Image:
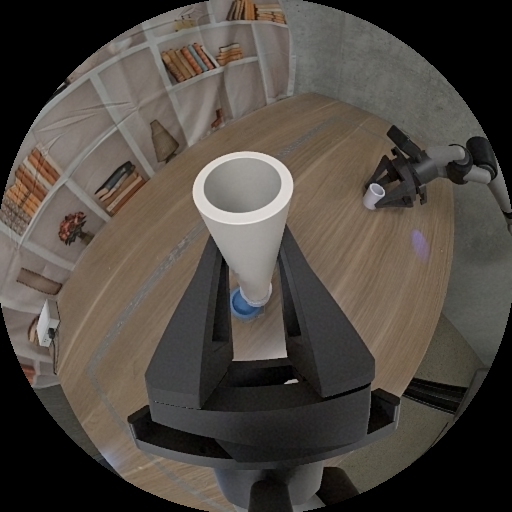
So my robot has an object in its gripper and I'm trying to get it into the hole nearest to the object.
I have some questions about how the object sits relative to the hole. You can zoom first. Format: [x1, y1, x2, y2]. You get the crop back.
[200, 230, 300, 330]
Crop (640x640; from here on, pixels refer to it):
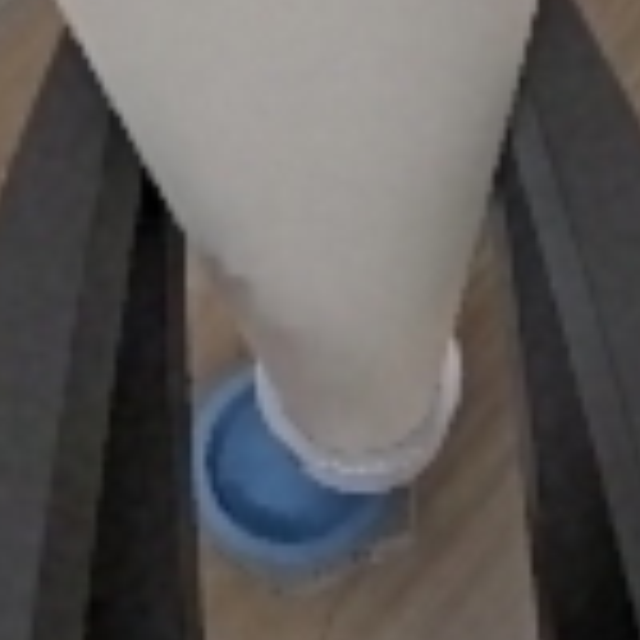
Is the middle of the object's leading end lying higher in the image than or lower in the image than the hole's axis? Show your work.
Leading end at [363, 409], hole at [289, 458]
Gap along the axis ≈ 3.5 mm
Pushed straight in, it lands at [364, 412]
Its miss has a component of 45.2 px toward the top of the picture
Scale that way ≈ 4.94 px/mm
Offset = 45.2 / 4.94 = 9.1 mm
=> higher
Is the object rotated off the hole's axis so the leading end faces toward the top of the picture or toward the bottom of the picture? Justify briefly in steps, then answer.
Leading end at [363, 409]
50 mm back along its center line: [356, 362]
If it were straight, that would be at [331, 349]
The difference has a component of 12.9 px toward the bottom of the picture
At about 6.32 px/mm, that's 12.9 / 6.32 = 2.0 mm
Its tail end leans asin(2.0 / 50) = 2° that way, so its leading end points toward the top of the picture
=> up
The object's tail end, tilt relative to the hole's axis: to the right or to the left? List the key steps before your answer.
Leading end at [363, 409]
50 mm back along its center line: [356, 362]
If it were straight, that would be at [331, 349]
The difference has a component of 25.3 px to the right
At about 6.48 px/mm, that's 25.3 / 6.48 = 3.9 mm
Its tail end leans asin(3.9 / 50) = 4° that way, so its leading end points to the left
=> right
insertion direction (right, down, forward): [0.10, 0.38, 0.92]
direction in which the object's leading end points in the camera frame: [0.02, 0.35, 0.94]
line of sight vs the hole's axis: 12 degrees
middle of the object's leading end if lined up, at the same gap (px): [286, 456]
